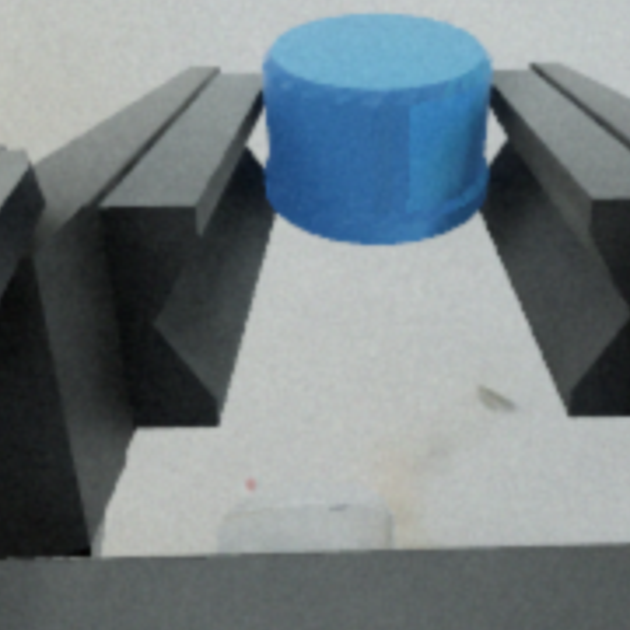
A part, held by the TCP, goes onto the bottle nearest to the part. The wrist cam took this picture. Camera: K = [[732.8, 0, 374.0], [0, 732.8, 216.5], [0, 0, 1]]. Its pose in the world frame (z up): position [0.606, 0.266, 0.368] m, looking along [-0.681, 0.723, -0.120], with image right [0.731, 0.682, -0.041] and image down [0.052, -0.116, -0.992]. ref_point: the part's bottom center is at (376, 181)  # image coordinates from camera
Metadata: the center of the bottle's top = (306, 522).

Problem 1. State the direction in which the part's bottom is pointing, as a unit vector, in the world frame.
[-0.34, 0.30, -0.89]

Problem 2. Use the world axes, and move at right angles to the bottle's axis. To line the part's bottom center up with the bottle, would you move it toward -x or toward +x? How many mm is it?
4.4 mm -x

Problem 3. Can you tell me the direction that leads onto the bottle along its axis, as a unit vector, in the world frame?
[0.00, 0.00, -1.00]

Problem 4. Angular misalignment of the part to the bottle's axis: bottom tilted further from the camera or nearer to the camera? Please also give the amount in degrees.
27° further

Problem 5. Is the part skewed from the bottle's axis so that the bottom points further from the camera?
Yes

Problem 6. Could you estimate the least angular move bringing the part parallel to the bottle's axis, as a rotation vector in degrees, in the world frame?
[-18, -20, 0]

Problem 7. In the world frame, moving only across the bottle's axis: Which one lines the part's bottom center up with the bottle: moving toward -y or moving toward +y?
-y

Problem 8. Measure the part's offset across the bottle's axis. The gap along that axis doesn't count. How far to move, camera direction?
6.1 mm toward the camera.

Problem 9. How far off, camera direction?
6.1 mm too far from the camera.

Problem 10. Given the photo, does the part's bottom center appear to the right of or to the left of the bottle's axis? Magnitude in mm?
12.8 mm right

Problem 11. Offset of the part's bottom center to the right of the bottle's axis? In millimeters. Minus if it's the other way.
+12.8
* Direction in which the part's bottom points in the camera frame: [0.00, 0.83, 0.55]
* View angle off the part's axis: 59°
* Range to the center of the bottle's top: 11.8 cm
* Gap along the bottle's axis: 49.5 mm
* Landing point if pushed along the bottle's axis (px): (389, 496)
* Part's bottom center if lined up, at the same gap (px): (287, 188)
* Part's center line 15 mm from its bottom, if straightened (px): (372, 79)
